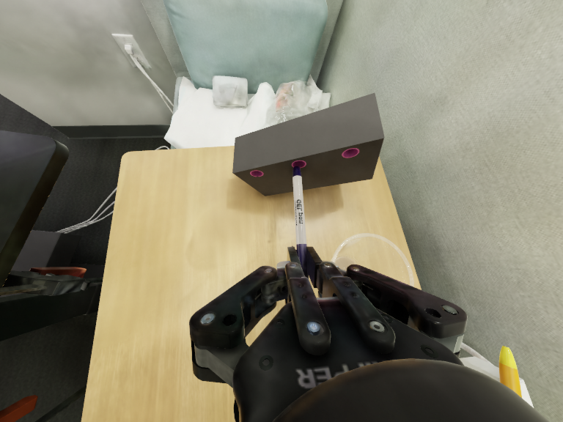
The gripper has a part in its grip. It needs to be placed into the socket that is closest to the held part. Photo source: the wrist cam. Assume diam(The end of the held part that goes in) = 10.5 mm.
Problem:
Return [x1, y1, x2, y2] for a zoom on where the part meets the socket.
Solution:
[240, 120, 340, 220]
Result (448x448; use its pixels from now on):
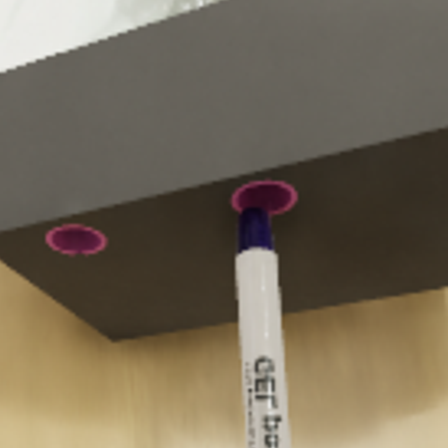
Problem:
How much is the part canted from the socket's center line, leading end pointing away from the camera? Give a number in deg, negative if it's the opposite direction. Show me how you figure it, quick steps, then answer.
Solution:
If it were straight, the part would be seen about 60° from end-on
It's seen about 58° from end-on
Its rear end leans 60 - 58 = 2° nearer to the camera, so its leading end points further from the camera
Answer: 2
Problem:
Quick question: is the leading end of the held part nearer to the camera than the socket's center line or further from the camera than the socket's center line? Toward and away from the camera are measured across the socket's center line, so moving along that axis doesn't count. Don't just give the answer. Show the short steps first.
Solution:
Leading end at (253, 210), socket at (263, 199)
Gap along the axis ≈ 0.5 mm
Pushed straight in, it lands at (252, 208)
Its miss has a component of 8.3 px further from the camera
Scale that way ≈ 2.04 px/mm
Offset = 8.3 / 2.04 = 4.1 mm
Answer: Further
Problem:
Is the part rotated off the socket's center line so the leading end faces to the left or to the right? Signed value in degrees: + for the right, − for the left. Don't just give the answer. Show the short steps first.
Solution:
Leading end at (253, 210)
50 mm back along its center line: (263, 389)
If it were straight, that would be at (260, 391)
The difference has a component of 2.9 px to the right
At about 4.08 px/mm, that's 2.9 / 4.08 = 0.7 mm
Its rear end leans asin(0.7 / 50) = 1° that way, so its leading end points to the left
Answer: -1
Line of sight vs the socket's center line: 59°
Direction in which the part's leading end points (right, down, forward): [-0.02, -0.95, 0.30]
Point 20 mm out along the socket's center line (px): (267, 269)
